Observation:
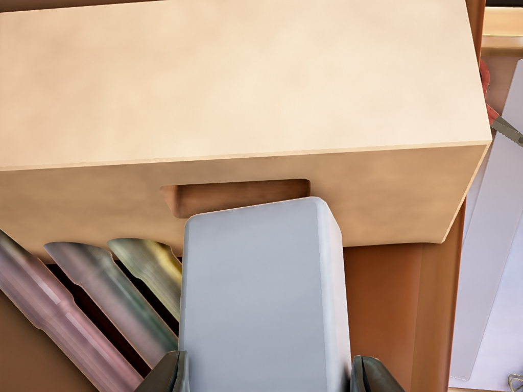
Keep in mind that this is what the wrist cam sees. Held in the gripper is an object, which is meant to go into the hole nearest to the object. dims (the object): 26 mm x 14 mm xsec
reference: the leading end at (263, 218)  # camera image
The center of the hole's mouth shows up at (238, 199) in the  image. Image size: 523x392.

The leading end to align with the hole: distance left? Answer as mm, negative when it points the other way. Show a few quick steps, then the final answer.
Leading end at (263, 218), hole at (238, 199)
Gap along the axis ≈ 3.8 mm
Pushed straight in, it lands at (263, 200)
Its miss has a component of 25.0 px right
Scale that way ≈ 5.45 px/mm
Offset = 25.0 / 5.45 = 4.6 mm
Answer: 4.6
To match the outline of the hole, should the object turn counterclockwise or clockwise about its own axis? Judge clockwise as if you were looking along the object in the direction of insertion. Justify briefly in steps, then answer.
Across its leading end, its midline runs from (198, 228) to (332, 208)
Matched to the hole, that would run from (194, 222) to (334, 215)
So it's rolled about 13° counterclockwise
Answer: Clockwise
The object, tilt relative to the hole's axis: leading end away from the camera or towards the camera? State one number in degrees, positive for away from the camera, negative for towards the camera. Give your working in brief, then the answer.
Leading end at (263, 218)
20 mm back along its center line: (265, 327)
If it were straight, that would be at (265, 328)
The difference has a component of 0.9 px towards the camera
At about 1.43 px/mm, that's 0.9 / 1.43 = 0.6 mm
Its rear end leans asin(0.6 / 20) = 2° that way, so its leading end points away from the camera
Answer: 2
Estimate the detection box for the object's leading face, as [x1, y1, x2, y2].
[183, 191, 340, 242]
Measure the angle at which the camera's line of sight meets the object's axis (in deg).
65
